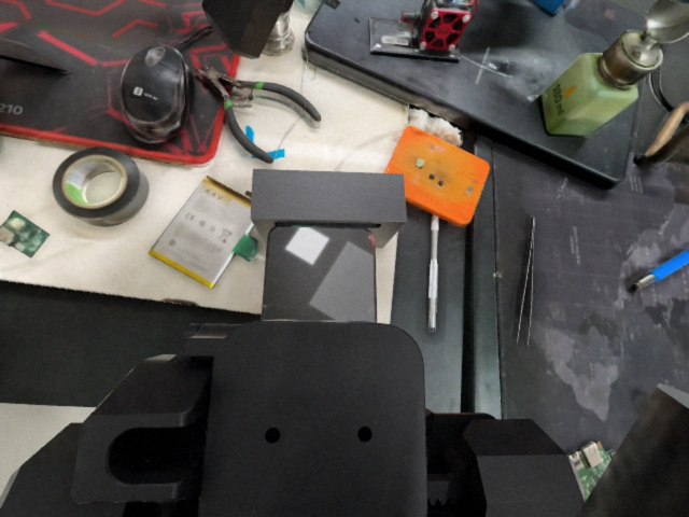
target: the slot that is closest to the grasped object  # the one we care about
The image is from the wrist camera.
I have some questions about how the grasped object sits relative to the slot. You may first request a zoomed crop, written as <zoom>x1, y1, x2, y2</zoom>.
<zoom>200, 170, 450, 420</zoom>
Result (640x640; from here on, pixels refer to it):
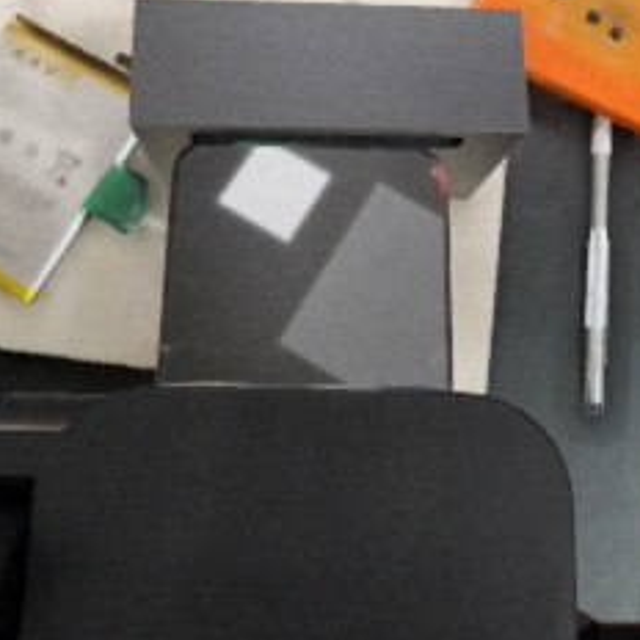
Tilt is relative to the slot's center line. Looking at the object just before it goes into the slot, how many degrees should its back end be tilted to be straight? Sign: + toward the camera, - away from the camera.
-2°
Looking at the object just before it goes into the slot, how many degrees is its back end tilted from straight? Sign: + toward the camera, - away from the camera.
+2°
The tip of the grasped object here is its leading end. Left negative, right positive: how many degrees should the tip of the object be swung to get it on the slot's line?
-2°
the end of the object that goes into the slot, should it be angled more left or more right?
left
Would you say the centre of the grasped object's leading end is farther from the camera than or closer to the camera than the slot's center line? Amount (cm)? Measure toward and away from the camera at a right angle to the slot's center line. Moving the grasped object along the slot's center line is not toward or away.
Can't tell exactly from this view: somewhere between 0.80 cm closer and 0.20 cm farther. I'd look again from closer, or from another side.
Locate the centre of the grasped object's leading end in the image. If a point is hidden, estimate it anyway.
[312, 146]
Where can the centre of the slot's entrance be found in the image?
[329, 140]
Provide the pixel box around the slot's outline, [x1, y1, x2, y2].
[191, 132, 464, 148]
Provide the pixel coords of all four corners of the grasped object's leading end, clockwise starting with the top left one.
[190, 136], [432, 145], [427, 155], [193, 146]
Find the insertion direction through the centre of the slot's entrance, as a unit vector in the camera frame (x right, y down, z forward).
[-0.02, -0.97, 0.23]
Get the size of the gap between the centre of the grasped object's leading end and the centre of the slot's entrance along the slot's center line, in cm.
0.31 cm
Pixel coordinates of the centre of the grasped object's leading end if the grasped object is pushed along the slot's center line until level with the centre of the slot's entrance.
[312, 136]
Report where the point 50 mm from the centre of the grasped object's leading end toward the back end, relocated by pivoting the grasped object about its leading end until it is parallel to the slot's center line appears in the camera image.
[313, 320]
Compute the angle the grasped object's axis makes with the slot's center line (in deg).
3°
